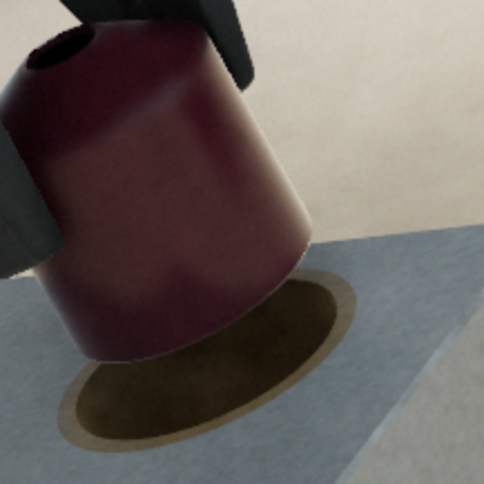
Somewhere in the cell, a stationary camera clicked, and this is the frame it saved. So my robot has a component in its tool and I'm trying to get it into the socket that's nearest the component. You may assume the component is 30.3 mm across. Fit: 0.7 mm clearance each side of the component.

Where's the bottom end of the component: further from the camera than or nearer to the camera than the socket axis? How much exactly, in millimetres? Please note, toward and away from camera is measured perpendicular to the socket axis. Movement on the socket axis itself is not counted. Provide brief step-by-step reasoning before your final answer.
Lower end at (193, 282), socket at (205, 357)
Gap along the axis ≈ 6.1 mm
Pushed straight in, it lands at (214, 326)
Its miss has a component of 24.3 px further from the camera
Scale that way ≈ 3.53 px/mm
Offset = 24.3 / 3.53 = 6.9 mm
Answer: Further, 6.9 mm

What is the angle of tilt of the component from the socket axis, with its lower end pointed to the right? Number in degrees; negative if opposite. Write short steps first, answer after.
Lower end at (193, 282)
30 mm back along its center line: (68, 61)
If it were straight, that would be at (83, 51)
The difference has a component of 17.8 px to the left
At about 9.22 px/mm, that's 17.8 / 9.22 = 1.9 mm
Its rear end leans asin(1.9 / 30) = 4° that way, so its lower end points to the right
Answer: 4

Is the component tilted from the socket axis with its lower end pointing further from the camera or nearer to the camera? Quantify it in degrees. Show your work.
If it were straight, the component would be seen about 68° from end-on
It's seen about 66° from end-on
Its rear end leans 68 - 66 = 2° nearer to the camera, so its lower end points further from the camera
Answer: Further, 2°

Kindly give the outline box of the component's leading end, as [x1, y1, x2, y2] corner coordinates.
[73, 203, 313, 365]

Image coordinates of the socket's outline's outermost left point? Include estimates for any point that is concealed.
(76, 418)

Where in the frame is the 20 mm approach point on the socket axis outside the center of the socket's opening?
(133, 205)
